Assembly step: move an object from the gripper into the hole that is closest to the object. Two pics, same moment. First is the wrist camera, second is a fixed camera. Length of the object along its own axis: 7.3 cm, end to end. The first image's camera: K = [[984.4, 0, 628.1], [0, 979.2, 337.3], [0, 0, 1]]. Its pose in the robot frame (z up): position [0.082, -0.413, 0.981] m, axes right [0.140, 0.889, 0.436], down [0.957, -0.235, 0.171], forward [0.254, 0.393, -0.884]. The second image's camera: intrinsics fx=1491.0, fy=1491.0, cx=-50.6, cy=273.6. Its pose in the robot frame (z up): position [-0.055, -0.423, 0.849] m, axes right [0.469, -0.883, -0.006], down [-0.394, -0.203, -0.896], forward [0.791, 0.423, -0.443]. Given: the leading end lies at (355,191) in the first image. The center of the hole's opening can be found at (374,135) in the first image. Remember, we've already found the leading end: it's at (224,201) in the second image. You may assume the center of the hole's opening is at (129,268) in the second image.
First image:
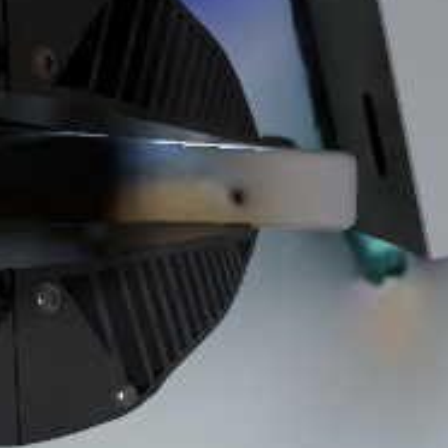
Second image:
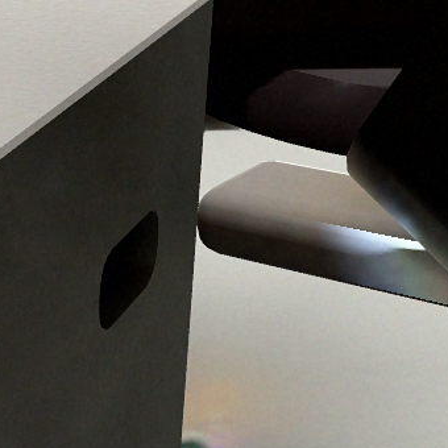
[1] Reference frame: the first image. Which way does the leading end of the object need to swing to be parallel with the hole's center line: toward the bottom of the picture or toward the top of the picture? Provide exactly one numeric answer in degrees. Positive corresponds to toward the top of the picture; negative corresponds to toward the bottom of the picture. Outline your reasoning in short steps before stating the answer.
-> Leading end at (355,191)
50 mm back along its center line: (62,177)
If it were straight, that would be at (72,241)
The difference has a component of 64.8 px toward the top of the picture
At about 5.91 px/mm, that's 64.8 / 5.91 = 11.0 mm
Its back end leans asin(11.0 / 50) = 13° that way, so its leading end points toward the bottom of the picture
Answer: 13
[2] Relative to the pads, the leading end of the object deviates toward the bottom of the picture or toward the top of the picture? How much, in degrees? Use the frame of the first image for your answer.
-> 0°
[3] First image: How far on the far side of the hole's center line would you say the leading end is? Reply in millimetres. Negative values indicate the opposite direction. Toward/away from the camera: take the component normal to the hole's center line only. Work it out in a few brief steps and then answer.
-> The first image: leading end at (355,191), hole at (374,135)
The second image: leading end at (224,201), hole at (129,268)
Let g be the gap along the axis, d the offset away from the first image's camera, and s the offset downward in the first image
s ≈ 10.3 mm
In the first image it looks 5.9 mm out along the axis: 0.98 g + 0.2 d - 0.01 s = 5.9
In the second image it looks -9.7 mm across the axis (down is positive): 0.87 d - 0.5 s = -9.7
Solving: g = 7.2 mm, d = -5.2 mm
Answer: -5.2
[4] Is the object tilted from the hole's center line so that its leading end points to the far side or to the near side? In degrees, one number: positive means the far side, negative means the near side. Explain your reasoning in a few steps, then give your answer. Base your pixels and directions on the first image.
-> If it were straight, the object would be seen about 80° from end-on
It's seen about 74° from end-on
Its back end leans 80 - 74 = 6° to the near side, so its leading end points to the far side
Answer: 6
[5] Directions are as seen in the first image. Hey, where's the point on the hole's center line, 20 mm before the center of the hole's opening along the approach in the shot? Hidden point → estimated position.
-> (272,151)
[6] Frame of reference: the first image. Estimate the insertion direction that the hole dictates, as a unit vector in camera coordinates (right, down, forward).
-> [0.89, -0.23, 0.39]
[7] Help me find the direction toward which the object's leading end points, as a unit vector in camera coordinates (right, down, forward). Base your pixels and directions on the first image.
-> [0.86, -0.03, 0.51]
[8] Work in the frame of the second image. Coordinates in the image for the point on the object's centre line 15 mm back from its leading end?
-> (346,226)
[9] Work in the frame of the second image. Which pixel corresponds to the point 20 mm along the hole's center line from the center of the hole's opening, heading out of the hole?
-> (306,307)
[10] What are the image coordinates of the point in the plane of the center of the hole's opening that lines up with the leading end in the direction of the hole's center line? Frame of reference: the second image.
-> (164,190)
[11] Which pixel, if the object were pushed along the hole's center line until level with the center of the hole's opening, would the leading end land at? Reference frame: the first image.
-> (390,185)
